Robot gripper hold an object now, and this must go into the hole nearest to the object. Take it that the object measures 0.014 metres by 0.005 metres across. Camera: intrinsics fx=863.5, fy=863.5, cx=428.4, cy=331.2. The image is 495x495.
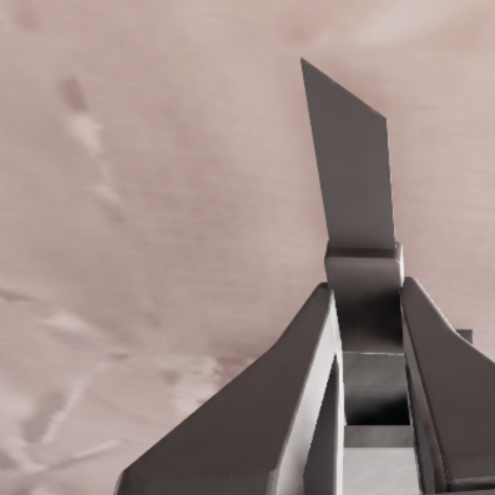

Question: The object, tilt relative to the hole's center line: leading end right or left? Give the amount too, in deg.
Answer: 0 degrees
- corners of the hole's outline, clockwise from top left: (339, 385), (425, 385), (424, 425), (336, 425)
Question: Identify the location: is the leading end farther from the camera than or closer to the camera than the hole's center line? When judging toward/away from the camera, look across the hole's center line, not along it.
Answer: farther
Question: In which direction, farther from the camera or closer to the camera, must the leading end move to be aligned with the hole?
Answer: closer
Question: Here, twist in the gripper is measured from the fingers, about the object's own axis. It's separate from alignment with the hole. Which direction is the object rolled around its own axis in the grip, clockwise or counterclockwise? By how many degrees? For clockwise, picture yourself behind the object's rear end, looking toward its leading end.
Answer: 8 degrees clockwise
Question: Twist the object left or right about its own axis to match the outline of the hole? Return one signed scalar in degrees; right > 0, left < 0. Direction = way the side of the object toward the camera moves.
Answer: 2
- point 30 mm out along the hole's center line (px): (372, 324)
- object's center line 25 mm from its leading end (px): (364, 266)
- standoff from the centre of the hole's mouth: 18 mm
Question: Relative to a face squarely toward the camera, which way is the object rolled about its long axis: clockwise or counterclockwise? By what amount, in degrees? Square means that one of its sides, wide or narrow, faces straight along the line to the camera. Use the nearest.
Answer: 11 degrees clockwise
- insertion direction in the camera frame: [0.02, 0.60, 0.80]
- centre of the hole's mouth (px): (381, 405)
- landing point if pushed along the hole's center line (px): (379, 393)
